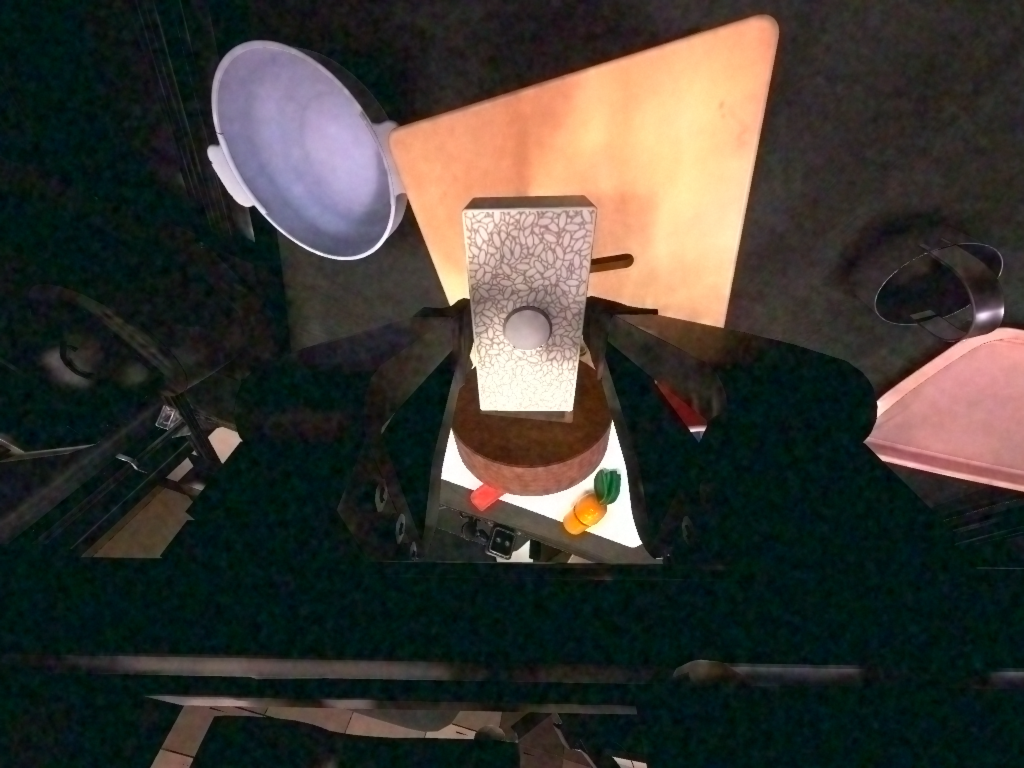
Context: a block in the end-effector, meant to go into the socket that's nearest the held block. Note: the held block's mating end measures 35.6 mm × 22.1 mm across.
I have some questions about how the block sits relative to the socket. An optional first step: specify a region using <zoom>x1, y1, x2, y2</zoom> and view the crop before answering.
<zoom>330, 100, 750, 520</zoom>
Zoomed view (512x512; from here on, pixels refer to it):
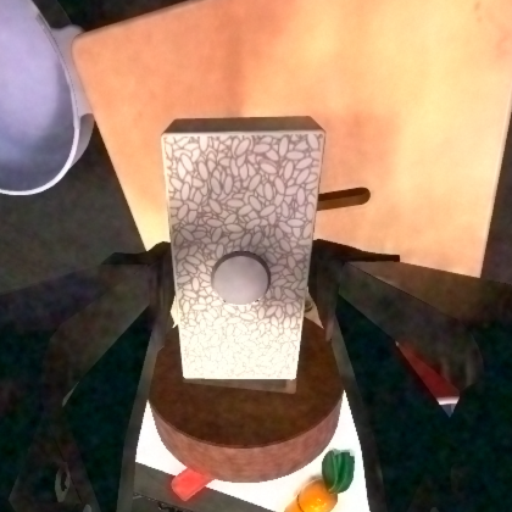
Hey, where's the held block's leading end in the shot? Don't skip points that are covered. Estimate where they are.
[239, 358]
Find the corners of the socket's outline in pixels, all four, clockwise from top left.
[206, 340], [290, 347], [285, 388], [192, 378]
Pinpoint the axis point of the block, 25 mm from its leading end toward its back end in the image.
[240, 292]
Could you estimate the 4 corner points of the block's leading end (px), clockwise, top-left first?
[189, 339], [289, 339], [296, 380], [182, 379]
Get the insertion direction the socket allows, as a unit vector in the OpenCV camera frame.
[0.07, 0.74, 0.67]
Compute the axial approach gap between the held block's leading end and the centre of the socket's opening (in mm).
21.9
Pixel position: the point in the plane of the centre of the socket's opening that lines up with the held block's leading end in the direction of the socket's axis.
[241, 401]
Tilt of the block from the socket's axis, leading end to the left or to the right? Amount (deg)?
4° left
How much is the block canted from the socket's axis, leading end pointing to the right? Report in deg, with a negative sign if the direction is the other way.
-4
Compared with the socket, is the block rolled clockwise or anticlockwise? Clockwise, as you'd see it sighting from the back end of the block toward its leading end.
Anticlockwise
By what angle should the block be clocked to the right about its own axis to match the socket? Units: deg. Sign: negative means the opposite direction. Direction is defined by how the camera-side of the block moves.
-10
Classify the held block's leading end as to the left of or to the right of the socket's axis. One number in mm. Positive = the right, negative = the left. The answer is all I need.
-1.3
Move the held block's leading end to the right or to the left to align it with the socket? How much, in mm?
1.3 mm right
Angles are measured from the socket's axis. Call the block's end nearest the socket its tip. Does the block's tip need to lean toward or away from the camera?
It needs to lean away from the camera.
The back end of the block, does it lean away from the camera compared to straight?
Yes
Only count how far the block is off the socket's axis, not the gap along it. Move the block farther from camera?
Yes
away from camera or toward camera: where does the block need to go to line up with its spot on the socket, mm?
away from camera, 20.3 mm
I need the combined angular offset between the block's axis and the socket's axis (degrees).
7
